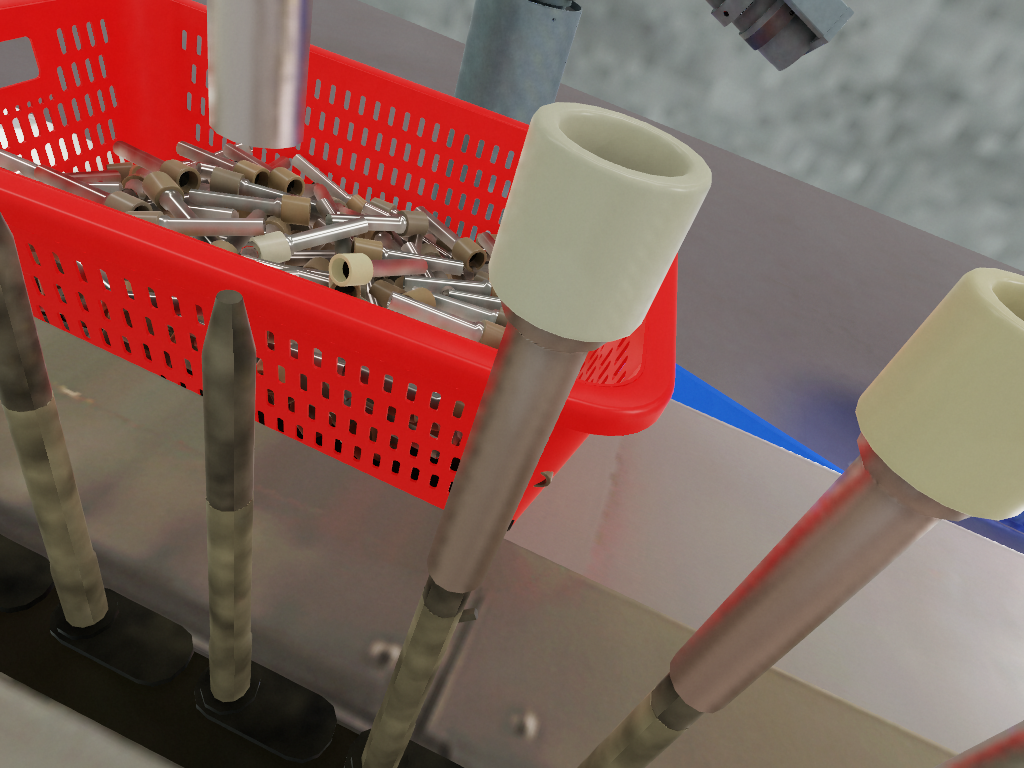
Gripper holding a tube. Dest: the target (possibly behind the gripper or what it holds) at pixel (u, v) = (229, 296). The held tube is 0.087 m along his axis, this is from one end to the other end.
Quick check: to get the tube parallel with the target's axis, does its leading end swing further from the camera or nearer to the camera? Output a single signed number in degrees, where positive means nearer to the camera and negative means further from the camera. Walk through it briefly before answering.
Leading end at (257, 129)
10 mm back along its center line: (259, 52)
If it were straight, that would be at (259, 52)
The difference has a component of 0.7 px further from the camera
At about 2.65 px/mm, that's 0.7 / 2.65 = 0.3 mm
Its top leans asin(0.3 / 10) = 2° that way, so its leading end points nearer to the camera
Answer: -2
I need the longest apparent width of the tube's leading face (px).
95 px
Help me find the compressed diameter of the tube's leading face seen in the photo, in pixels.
34 px
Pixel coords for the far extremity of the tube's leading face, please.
(257, 112)
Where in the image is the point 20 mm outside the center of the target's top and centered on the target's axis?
(228, 184)
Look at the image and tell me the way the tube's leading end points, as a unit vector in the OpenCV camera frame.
[-0.27, 0.75, 0.61]
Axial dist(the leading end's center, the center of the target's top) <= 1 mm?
No
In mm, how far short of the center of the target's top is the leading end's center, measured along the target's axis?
28.9 mm
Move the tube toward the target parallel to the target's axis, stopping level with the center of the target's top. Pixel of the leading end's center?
(253, 300)
